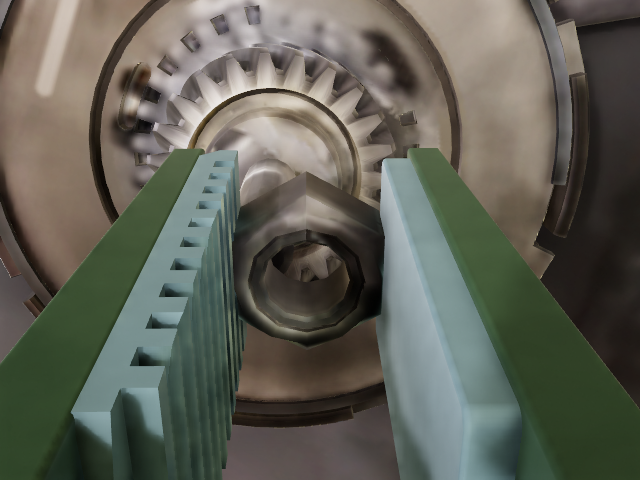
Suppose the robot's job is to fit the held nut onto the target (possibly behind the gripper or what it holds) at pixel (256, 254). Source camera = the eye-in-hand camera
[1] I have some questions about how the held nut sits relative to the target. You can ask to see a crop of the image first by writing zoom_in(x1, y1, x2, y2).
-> zoom_in(150, 90, 450, 390)
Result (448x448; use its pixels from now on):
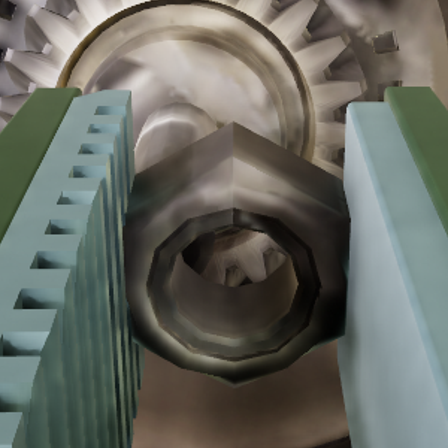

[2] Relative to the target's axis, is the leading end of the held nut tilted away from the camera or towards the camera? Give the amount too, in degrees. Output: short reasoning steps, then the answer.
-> Leading end at [234, 235]
10 mm back along its center line: [233, 299]
If it were straight, that would be at [234, 283]
The difference has a component of 15.9 px away from the camera
At about 13.09 px/mm, that's 15.9 / 13.09 = 1.2 mm
Its back end leans asin(1.2 / 10) = 7° that way, so its leading end points towards the camera
Final answer: Towards, 7°

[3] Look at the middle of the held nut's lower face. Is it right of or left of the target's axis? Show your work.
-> Leading end at [234, 235], target at [159, 245]
Gap along the axis ≈ 3.0 mm
Pushed straight on, it lands at [234, 223]
Its miss has a component of 72.1 px right
Scale that way ≈ 12.11 px/mm
Offset = 72.1 / 12.11 = 6.0 mm
Final answer: Right

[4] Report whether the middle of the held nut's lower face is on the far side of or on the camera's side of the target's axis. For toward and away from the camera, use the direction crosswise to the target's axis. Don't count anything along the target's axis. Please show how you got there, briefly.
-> Leading end at [234, 235], target at [159, 245]
Gap along the axis ≈ 3.0 mm
Pushed straight on, it lands at [234, 223]
Its miss has a component of 28.5 px towards the camera
Scale that way ≈ 11.39 px/mm
Offset = 28.5 / 11.39 = 2.5 mm
Final answer: Camera's side
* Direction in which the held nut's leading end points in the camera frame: [-0.01, -0.44, 0.90]
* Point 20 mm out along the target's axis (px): [138, 351]
